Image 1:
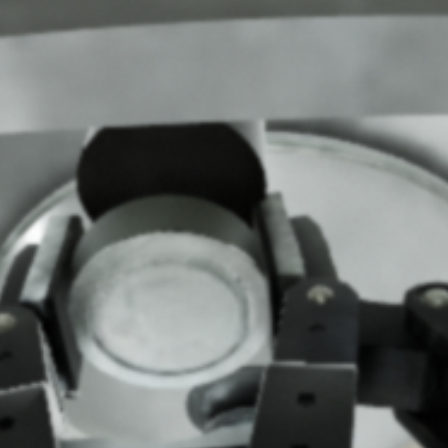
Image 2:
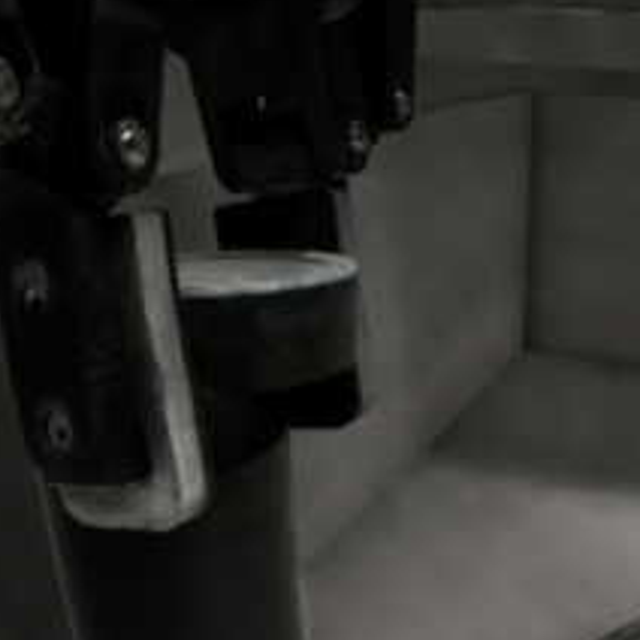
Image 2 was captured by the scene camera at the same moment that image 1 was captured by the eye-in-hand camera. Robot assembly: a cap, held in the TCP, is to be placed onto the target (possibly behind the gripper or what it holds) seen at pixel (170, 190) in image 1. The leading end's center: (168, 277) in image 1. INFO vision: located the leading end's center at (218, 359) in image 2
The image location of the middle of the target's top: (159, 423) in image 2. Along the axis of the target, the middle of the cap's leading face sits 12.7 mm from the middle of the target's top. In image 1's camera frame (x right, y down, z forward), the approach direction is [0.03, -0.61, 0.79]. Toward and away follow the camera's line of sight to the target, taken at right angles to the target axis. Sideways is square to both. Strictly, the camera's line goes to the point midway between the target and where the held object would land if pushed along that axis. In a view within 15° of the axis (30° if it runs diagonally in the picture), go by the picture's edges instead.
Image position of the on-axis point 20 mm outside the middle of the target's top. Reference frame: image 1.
(161, 254)
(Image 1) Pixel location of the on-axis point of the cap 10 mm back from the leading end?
(169, 309)
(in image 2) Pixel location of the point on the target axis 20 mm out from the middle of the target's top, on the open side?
(146, 296)
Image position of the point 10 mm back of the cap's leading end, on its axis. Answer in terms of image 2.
(213, 288)
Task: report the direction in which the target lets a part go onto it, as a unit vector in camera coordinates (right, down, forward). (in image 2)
[-0.05, 0.95, 0.30]
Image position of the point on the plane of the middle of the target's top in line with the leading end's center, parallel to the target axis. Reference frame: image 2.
(225, 442)
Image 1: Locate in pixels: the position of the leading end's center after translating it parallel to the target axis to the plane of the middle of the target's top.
(173, 237)
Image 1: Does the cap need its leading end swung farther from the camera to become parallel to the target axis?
No
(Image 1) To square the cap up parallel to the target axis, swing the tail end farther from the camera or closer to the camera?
Farther
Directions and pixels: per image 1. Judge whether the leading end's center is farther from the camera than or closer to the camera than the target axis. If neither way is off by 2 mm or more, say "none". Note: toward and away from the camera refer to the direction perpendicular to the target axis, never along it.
Farther
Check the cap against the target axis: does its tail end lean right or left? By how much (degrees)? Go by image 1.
Right, 6°
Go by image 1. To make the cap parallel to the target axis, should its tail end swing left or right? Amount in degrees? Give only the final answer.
Left, 6°
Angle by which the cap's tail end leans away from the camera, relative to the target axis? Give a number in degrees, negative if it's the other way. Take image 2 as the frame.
8
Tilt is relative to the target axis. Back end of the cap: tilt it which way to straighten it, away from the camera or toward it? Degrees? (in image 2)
Toward the camera, 8°
